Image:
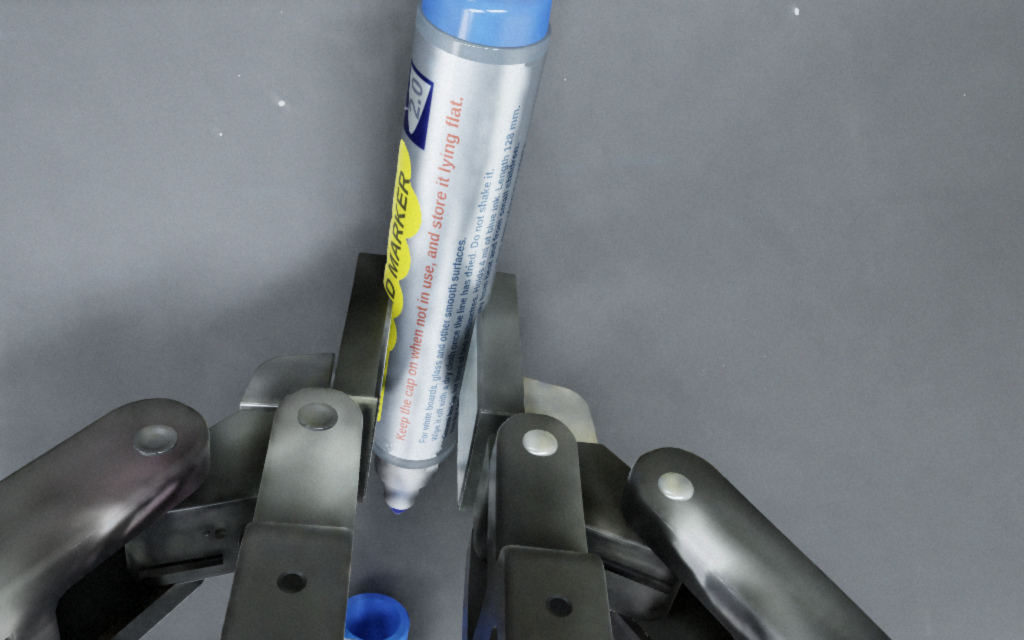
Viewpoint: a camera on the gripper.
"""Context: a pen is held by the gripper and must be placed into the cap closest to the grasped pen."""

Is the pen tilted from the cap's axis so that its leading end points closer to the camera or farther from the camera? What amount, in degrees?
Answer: Farther, 17.7 degrees
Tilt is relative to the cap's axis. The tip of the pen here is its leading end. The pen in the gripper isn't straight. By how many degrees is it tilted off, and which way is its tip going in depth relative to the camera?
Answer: 17.7°, tip away from the camera
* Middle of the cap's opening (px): (372, 619)
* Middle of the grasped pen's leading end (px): (397, 511)
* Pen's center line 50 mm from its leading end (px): (425, 354)
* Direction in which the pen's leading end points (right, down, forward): [-0.19, 0.71, 0.67]
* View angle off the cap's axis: 45.1 degrees
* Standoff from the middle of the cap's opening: 31.9 mm
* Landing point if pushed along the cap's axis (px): (379, 620)
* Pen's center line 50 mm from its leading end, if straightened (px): (431, 307)
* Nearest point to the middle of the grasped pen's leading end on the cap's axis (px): (390, 510)
